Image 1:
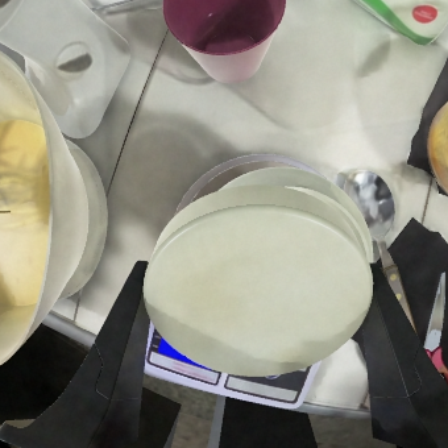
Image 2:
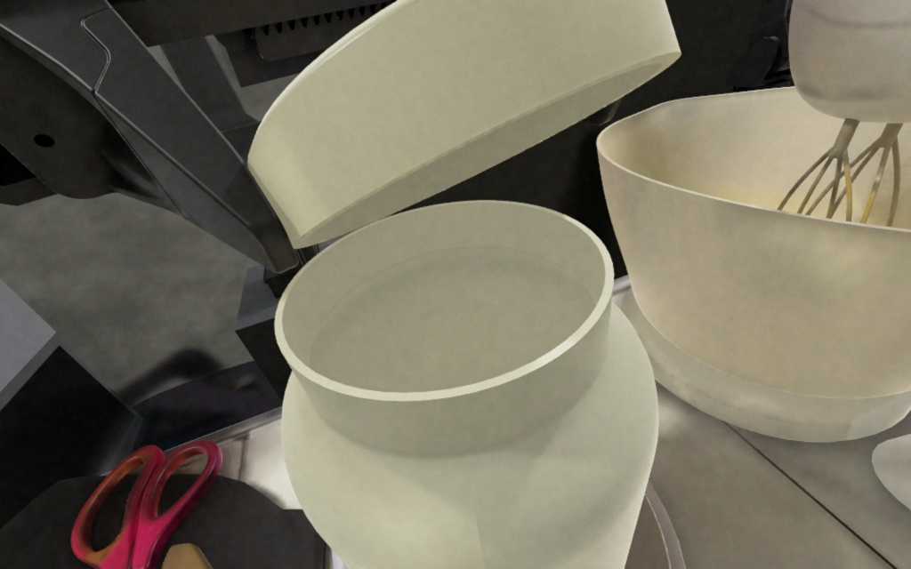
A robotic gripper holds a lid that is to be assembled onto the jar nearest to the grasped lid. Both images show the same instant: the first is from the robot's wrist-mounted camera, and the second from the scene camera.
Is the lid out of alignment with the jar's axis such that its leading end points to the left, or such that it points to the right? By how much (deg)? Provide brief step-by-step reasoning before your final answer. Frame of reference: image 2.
Leading end at (471, 167)
10 mm back along its center line: (450, 121)
If it were straight, that would be at (464, 116)
The difference has a component of 13.3 px to the left
At about 5.03 px/mm, that's 13.3 / 5.03 = 2.6 mm
Its tail end leans asin(2.6 / 10) = 15° that way, so its leading end points to the right
Final answer: 15° right

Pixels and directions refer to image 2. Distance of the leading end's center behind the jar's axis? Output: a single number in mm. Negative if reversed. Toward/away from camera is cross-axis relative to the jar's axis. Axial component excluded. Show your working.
Leading end at (471, 167), jar at (438, 265)
Gap along the axis ≈ 18.1 mm
Pushed straight on, it lands at (480, 242)
Its miss has a component of 15.7 px away from the viewer
Scale that way ≈ 2.2 px/mm
Offset = 15.7 / 2.2 = 7.1 mm
Final answer: 7.1

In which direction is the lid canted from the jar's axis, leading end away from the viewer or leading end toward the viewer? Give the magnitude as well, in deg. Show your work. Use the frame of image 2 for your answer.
If it were straight, the lid would be seen about 72° from end-on
It's seen about 94° from end-on
Its tail end leans 94 - 72 = 22° away from the viewer, so its leading end points toward the viewer
Final answer: 22° toward
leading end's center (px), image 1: (257, 281)
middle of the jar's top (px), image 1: (287, 272)
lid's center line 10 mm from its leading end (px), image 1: (258, 299)
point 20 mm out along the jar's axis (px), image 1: (293, 281)
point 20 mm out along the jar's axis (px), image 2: (420, 178)
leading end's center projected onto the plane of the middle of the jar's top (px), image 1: (257, 273)

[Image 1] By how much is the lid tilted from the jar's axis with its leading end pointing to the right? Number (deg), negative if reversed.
-1

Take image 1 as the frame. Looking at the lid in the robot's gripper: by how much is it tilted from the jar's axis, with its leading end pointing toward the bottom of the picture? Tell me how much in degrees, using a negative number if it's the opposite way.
-27

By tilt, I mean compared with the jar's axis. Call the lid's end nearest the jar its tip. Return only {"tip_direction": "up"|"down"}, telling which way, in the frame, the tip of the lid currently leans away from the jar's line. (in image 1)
{"tip_direction": "up"}
